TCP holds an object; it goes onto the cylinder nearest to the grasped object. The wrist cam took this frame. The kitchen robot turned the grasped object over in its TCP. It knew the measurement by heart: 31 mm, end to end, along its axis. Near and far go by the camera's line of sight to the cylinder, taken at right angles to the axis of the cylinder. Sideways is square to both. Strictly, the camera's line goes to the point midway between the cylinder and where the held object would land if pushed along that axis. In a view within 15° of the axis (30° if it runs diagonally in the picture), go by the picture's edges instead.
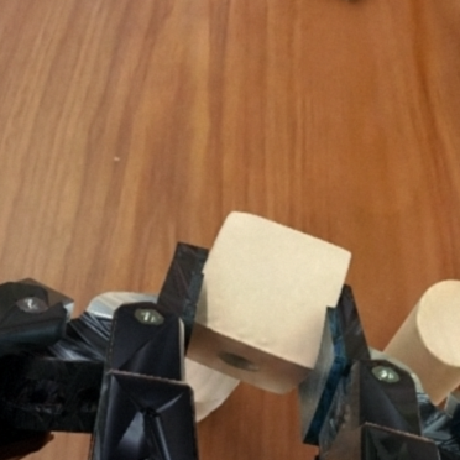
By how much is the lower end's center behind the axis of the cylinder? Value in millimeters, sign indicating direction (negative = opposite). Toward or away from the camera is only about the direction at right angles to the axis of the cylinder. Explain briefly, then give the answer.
Lower end at (248, 324), cylinder at (199, 355)
Gap along the axis ≈ 34.1 mm
Pushed straight on, it lands at (229, 356)
Its miss has a component of 12.8 px away from the viewer
Scale that way ≈ 3.19 px/mm
Offset = 12.8 / 3.19 = 4.0 mm
So: 4.0

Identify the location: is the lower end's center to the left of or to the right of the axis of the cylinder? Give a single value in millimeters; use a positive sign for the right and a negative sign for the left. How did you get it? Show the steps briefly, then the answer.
Lower end at (248, 324), cylinder at (199, 355)
Gap along the axis ≈ 34.1 mm
Pushed straight on, it lands at (229, 356)
Its miss has a component of 27.6 px to the right
Scale that way ≈ 3.35 px/mm
Offset = 27.6 / 3.35 = 8.2 mm
So: 8.2
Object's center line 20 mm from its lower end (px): (263, 298)
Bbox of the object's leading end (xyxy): [172, 253, 318, 397]
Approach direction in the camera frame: [-0.18, 0.49, 0.85]
